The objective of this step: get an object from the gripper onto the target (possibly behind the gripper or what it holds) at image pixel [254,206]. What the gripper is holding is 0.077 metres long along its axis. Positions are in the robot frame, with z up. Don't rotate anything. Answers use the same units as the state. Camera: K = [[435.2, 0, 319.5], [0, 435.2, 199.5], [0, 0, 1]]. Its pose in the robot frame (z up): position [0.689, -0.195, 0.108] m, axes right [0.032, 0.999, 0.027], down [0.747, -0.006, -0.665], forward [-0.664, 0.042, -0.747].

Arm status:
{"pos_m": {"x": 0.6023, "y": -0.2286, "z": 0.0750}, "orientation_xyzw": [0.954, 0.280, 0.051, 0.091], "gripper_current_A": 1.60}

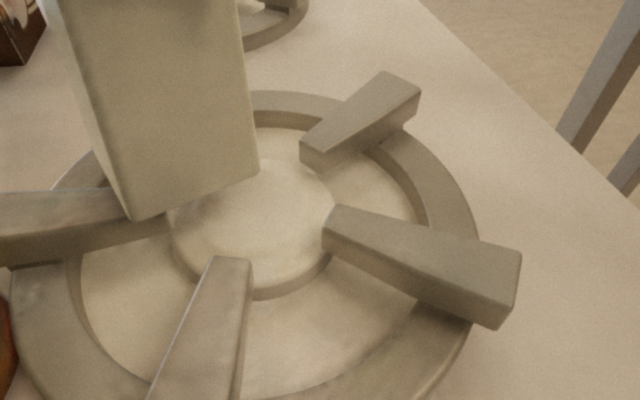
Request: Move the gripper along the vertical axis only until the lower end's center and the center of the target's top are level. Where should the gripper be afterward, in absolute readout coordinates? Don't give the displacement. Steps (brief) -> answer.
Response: Now at {"x": 0.6023, "y": -0.2286, "z": 0.0750}
Move by {"x": 0.0000, "y": 0.0000, "z": -0.0162}
x: 0.6023 + 0.0000 = 0.6023
y: -0.2286 + 0.0000 = -0.2286
z: 0.0750 - 0.0162 = 0.0588
Answer: {"x": 0.6023, "y": -0.2286, "z": 0.0588}
